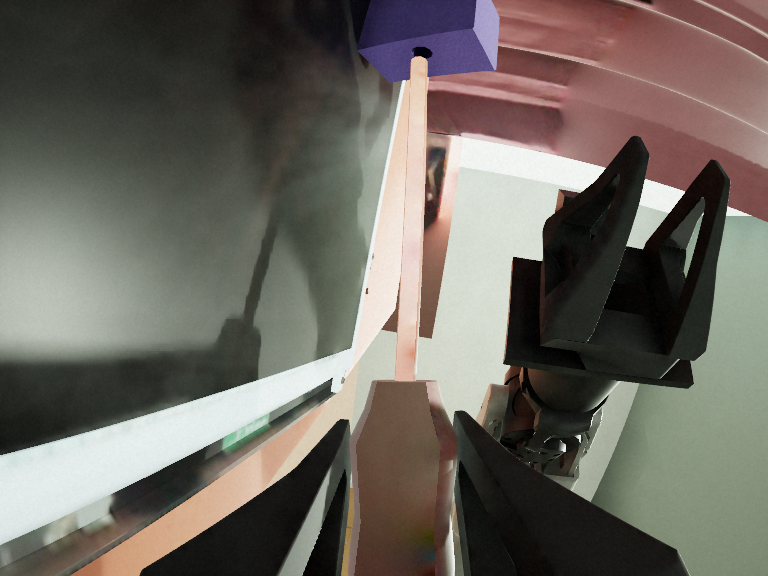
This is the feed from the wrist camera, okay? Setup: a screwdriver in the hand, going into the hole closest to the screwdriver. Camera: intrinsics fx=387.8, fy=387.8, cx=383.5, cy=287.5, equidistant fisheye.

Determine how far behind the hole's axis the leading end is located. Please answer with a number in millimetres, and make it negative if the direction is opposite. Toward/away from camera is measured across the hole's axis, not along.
-4
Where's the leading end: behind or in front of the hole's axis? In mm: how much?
4 mm in front
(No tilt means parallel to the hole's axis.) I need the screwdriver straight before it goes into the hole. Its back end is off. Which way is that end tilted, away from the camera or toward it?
Toward the camera.
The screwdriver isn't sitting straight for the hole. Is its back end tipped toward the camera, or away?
Toward
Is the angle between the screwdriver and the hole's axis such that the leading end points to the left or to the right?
left
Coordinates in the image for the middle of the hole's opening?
[421, 52]
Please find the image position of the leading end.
[419, 61]
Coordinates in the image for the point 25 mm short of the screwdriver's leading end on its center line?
[419, 115]
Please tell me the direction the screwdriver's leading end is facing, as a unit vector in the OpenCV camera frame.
[0.04, -0.98, 0.18]
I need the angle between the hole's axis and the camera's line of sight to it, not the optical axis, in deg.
52.9
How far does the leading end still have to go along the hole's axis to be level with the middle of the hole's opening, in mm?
7 mm
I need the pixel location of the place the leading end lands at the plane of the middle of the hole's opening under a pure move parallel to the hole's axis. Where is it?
[421, 47]
